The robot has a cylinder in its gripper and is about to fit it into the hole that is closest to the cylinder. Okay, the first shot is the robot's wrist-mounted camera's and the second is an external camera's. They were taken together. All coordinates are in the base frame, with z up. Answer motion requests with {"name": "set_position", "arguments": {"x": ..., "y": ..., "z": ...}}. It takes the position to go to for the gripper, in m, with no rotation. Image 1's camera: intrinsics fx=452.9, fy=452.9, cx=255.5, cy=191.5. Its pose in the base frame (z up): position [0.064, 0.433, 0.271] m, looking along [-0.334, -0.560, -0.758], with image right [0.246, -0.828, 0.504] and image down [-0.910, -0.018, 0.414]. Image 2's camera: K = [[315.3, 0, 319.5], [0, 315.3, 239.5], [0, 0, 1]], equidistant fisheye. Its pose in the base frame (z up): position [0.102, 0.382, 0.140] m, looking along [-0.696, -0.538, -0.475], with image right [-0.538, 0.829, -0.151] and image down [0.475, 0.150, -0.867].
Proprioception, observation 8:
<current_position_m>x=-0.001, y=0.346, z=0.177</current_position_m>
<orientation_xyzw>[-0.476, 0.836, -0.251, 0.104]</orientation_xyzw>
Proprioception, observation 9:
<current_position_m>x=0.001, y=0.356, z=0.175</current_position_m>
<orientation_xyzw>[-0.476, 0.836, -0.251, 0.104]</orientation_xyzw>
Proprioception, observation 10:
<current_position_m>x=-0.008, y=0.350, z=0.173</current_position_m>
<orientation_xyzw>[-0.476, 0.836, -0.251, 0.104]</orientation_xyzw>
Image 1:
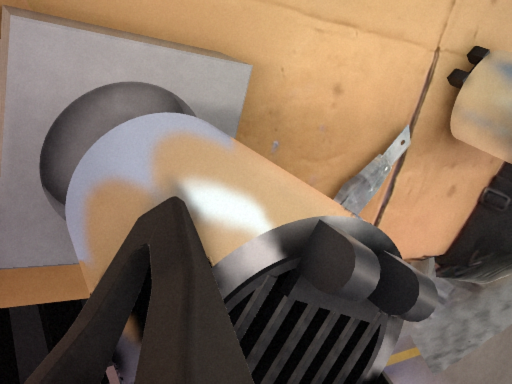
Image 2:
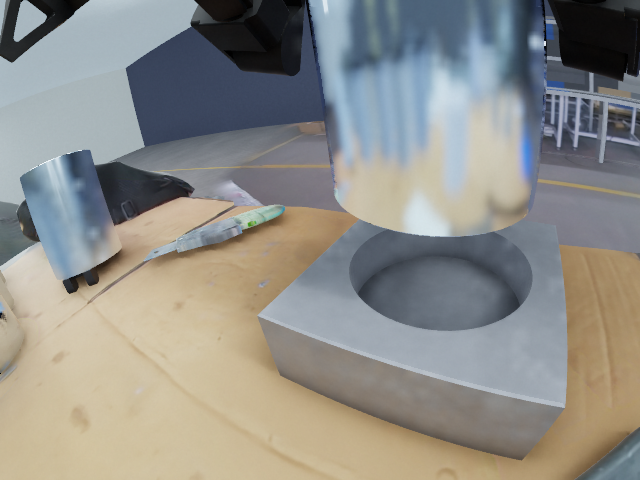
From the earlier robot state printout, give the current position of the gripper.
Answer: x=-0.008, y=0.350, z=0.173
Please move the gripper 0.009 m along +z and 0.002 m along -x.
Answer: {"name": "set_position", "arguments": {"x": -0.010, "y": 0.350, "z": 0.182}}
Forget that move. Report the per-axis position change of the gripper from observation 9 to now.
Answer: x=-0.009, y=-0.006, z=-0.002
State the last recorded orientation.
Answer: [-0.476, 0.836, -0.251, 0.104]
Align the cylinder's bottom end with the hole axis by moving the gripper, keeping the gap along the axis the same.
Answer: {"name": "set_position", "arguments": {"x": -0.004, "y": 0.355, "z": 0.173}}
